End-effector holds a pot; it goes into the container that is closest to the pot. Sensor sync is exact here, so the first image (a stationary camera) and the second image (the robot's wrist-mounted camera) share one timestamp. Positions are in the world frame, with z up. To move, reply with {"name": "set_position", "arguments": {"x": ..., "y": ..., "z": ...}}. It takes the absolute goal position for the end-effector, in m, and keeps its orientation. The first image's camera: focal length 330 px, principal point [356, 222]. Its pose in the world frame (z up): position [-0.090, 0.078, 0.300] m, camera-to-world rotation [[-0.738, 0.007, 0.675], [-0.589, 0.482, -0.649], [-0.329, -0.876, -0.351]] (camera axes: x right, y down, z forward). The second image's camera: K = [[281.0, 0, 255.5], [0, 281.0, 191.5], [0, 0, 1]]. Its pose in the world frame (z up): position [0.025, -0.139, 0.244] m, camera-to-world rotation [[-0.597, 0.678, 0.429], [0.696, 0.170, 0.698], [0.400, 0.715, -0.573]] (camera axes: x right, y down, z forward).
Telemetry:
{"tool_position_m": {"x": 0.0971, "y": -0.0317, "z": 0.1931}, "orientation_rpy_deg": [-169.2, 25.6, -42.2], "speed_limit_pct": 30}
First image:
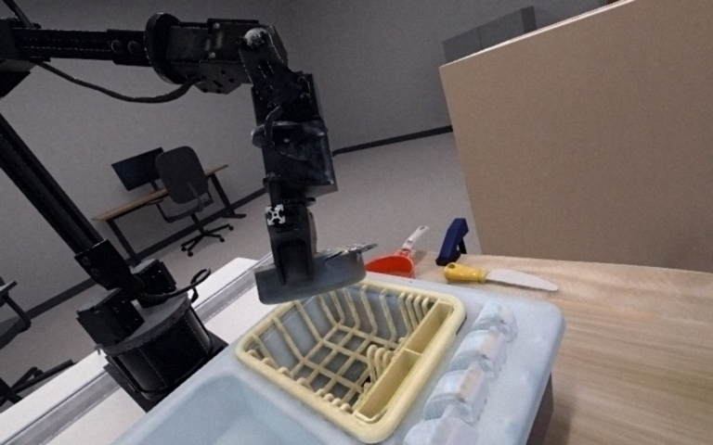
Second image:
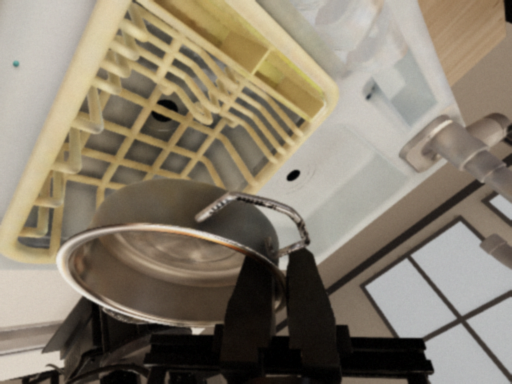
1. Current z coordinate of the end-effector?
0.1931 m
